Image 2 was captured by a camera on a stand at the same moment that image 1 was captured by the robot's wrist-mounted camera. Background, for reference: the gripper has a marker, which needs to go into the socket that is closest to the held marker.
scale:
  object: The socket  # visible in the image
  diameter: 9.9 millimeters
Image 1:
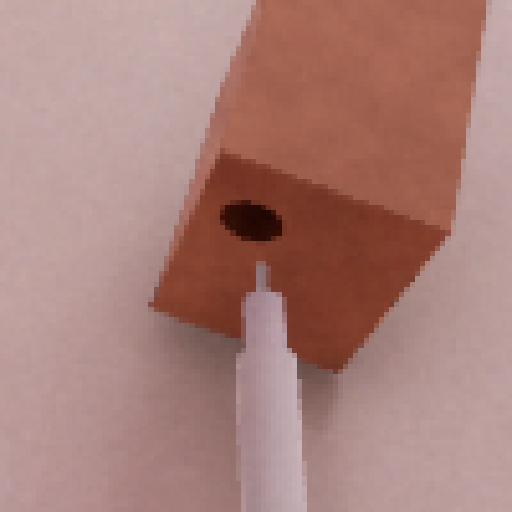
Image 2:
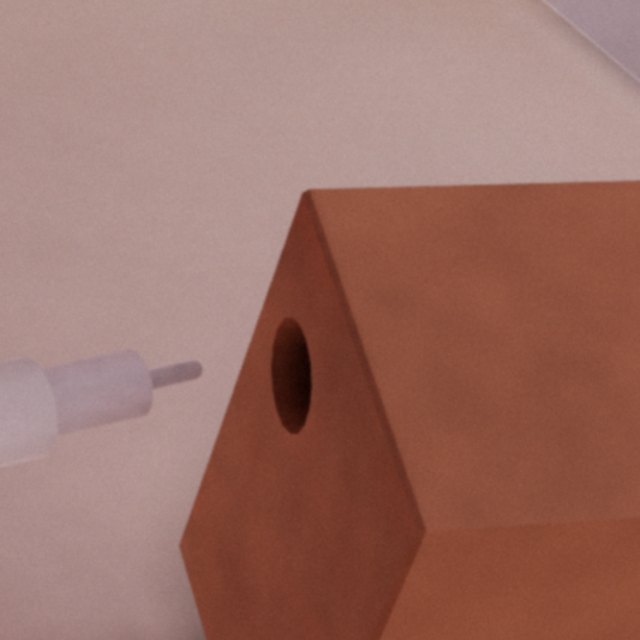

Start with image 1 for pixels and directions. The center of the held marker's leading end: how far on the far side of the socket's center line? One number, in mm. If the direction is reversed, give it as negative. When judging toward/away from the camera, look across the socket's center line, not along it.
-4.1

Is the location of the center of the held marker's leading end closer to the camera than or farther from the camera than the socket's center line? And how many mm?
closer, 4.1 mm

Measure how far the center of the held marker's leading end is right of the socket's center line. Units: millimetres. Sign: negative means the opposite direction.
2.9

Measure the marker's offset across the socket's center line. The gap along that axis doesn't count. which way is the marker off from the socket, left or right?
right

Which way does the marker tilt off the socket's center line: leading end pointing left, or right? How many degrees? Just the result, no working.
left, 14.8°

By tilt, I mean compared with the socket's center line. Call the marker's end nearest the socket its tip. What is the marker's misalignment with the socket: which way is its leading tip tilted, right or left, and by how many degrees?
Left, 14.8 degrees
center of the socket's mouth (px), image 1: (251, 221)
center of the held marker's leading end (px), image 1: (261, 263)
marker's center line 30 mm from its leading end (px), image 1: (270, 456)
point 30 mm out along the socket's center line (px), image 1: (203, 395)
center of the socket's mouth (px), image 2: (291, 375)
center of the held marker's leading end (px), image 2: (201, 367)
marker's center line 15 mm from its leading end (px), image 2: (40, 404)
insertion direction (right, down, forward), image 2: [0.93, -0.05, 0.37]
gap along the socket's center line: 9.5 mm
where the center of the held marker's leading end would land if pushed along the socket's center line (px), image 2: (311, 362)
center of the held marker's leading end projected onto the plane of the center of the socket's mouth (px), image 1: (274, 211)

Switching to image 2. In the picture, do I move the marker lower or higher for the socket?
Move it lower in the picture.

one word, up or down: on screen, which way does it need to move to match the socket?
down

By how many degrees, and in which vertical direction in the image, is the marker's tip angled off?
9.0° up
